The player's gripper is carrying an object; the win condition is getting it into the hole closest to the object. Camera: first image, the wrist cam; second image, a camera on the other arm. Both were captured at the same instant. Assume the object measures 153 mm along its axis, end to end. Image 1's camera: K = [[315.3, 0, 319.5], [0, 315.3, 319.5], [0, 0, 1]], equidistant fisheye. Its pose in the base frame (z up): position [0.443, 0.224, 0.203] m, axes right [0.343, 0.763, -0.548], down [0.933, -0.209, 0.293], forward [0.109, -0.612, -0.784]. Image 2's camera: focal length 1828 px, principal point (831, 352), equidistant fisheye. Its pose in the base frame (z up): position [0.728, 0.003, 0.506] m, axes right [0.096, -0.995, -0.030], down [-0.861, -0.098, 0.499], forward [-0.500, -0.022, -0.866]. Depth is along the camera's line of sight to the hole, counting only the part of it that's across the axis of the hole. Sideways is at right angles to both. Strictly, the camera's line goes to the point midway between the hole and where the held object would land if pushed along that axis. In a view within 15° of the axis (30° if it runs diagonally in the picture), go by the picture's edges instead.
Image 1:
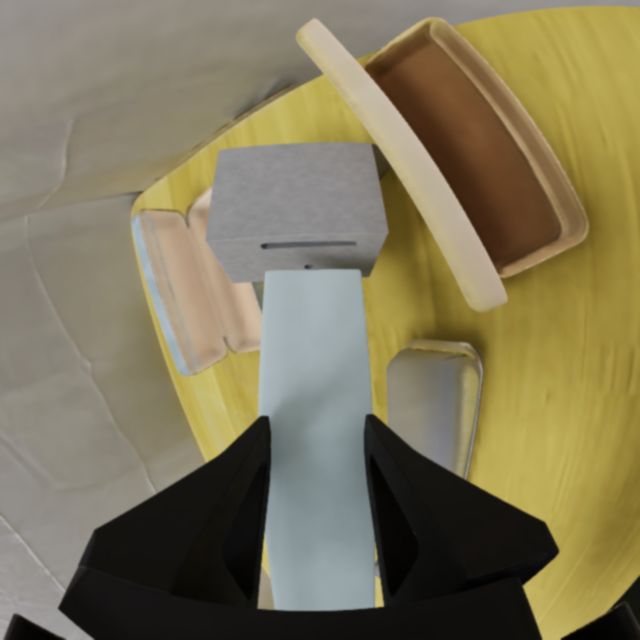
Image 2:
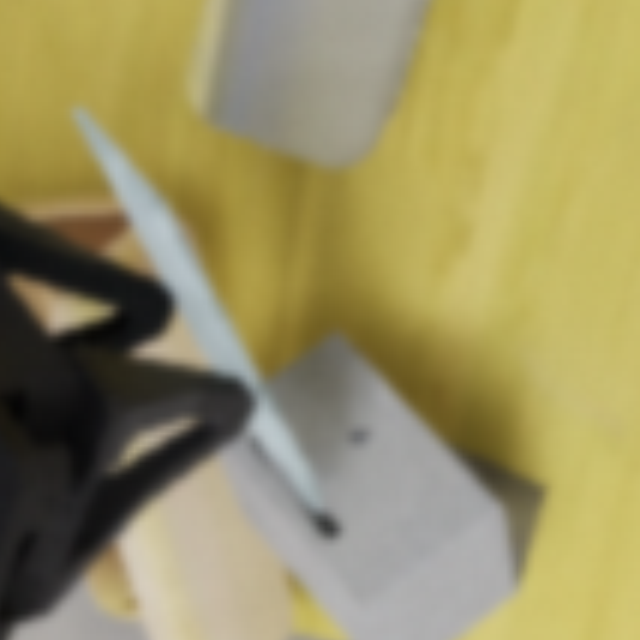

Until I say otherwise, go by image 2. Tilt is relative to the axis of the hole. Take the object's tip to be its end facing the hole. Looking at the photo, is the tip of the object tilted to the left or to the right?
To the right.
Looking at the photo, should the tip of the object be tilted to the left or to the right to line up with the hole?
To the left.
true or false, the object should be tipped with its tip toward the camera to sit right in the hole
true
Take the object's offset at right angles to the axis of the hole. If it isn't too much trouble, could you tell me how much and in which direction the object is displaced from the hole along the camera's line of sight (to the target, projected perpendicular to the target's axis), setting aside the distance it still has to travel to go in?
1.4 mm away from the camera
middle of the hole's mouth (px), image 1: (309, 243)
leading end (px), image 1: (313, 270)
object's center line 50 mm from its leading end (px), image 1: (317, 386)
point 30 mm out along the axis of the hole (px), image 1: (311, 307)
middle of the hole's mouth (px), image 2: (291, 486)
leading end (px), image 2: (280, 460)
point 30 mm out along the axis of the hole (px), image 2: (273, 434)
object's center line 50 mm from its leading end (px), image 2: (235, 379)
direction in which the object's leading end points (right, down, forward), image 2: [-0.03, 0.47, 0.88]
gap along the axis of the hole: 13.3 mm
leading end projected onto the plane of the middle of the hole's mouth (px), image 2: (288, 482)
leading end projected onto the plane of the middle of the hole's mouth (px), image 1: (312, 243)
